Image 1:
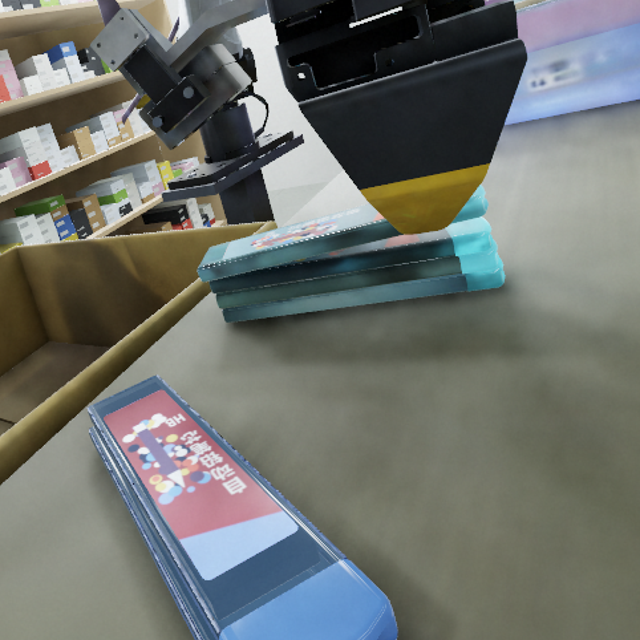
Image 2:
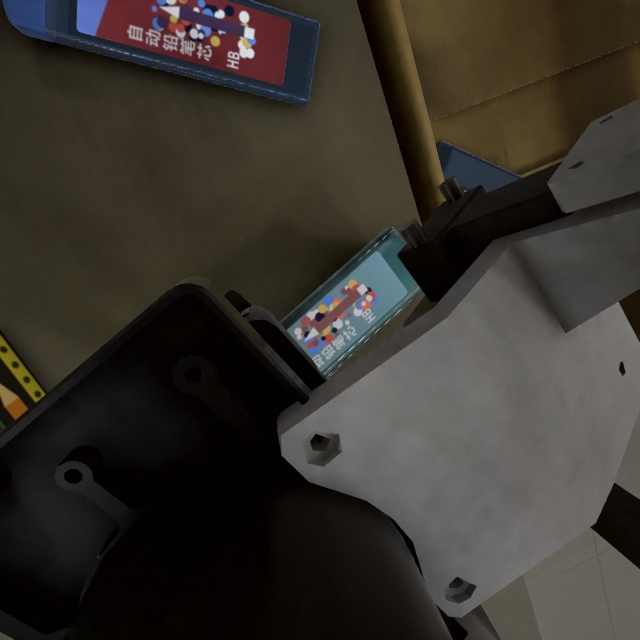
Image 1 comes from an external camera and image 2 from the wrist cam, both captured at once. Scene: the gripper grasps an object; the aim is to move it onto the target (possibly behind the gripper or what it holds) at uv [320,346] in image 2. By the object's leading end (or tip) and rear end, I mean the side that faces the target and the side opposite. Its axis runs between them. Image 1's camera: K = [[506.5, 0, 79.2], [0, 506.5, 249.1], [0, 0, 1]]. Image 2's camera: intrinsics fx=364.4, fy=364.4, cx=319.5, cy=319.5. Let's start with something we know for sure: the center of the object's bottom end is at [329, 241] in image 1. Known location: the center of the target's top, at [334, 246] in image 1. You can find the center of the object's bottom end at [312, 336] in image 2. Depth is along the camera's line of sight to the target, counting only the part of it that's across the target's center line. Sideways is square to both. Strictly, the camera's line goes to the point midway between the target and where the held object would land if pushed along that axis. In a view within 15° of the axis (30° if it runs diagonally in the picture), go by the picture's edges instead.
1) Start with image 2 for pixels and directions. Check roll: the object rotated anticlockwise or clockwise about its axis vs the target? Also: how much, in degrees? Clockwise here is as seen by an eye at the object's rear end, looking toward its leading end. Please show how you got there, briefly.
Across its leading end, its midline runs from [215, 423] to [404, 253]
Matched to the target, that would run from [218, 426] to [402, 250]
So it's rolled about 2° clockwise
Answer: Clockwise, 2°
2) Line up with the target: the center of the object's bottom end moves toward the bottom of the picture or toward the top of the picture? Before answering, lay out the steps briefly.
Leading end at [312, 336], target at [320, 346]
Gap along the axis ≈ 5.7 mm
Pushed straight on, it lands at [310, 333]
Its miss has a component of 14.5 px toward the top of the picture
Scale that way ≈ 2.07 px/mm
Offset = 14.5 / 2.07 = 7.0 mm
Answer: Down
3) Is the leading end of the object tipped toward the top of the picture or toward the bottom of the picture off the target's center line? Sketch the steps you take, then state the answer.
Leading end at [312, 336]
10 mm back along its center line: [317, 341]
If it were straight, that would be at [316, 342]
The difference has a component of 1.3 px toward the top of the picture
At about 2.29 px/mm, that's 1.3 / 2.29 = 0.6 mm
Its rear end leans asin(0.6 / 10) = 3° that way, so its leading end points toward the bottom of the picture
Answer: Down
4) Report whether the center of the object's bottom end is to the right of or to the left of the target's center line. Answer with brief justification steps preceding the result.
Leading end at [312, 336], target at [320, 346]
Gap along the axis ≈ 5.7 mm
Pushed straight on, it lands at [310, 333]
Its miss has a component of 10.0 px to the left
Scale that way ≈ 2.12 px/mm
Offset = 10.0 / 2.12 = 4.7 mm
Answer: Left
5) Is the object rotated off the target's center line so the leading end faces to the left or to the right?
Left
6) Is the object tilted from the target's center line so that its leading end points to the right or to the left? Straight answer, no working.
Left
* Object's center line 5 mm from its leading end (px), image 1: [325, 231]
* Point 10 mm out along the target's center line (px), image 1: [329, 226]
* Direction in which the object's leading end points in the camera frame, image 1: [0.40, 0.90, 0.19]
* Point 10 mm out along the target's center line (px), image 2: [324, 353]
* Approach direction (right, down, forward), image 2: [-0.19, -0.22, 0.96]
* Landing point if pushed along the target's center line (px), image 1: [332, 253]
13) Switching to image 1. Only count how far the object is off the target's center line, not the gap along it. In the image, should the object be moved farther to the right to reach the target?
Yes
